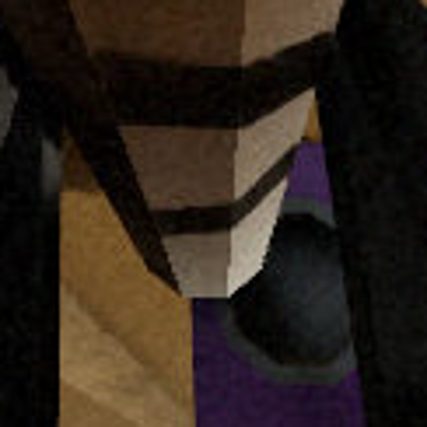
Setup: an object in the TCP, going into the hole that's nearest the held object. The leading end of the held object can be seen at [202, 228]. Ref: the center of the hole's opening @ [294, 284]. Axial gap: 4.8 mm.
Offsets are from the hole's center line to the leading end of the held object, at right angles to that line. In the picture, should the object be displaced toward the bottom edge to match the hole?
Yes

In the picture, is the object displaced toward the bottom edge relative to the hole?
No

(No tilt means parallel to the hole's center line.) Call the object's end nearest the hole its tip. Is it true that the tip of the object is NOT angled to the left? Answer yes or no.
no

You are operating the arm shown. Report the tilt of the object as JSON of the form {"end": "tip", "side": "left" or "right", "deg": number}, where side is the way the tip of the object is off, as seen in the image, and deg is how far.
{"end": "tip", "side": "left", "deg": 3.6}

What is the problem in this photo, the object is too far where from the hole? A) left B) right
A

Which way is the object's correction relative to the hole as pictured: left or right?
Right

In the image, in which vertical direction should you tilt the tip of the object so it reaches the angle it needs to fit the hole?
Up

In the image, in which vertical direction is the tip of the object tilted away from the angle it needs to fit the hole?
Down

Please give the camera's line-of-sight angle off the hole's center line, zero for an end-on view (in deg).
3.3 deg

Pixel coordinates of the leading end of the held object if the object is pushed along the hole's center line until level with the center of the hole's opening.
[203, 229]
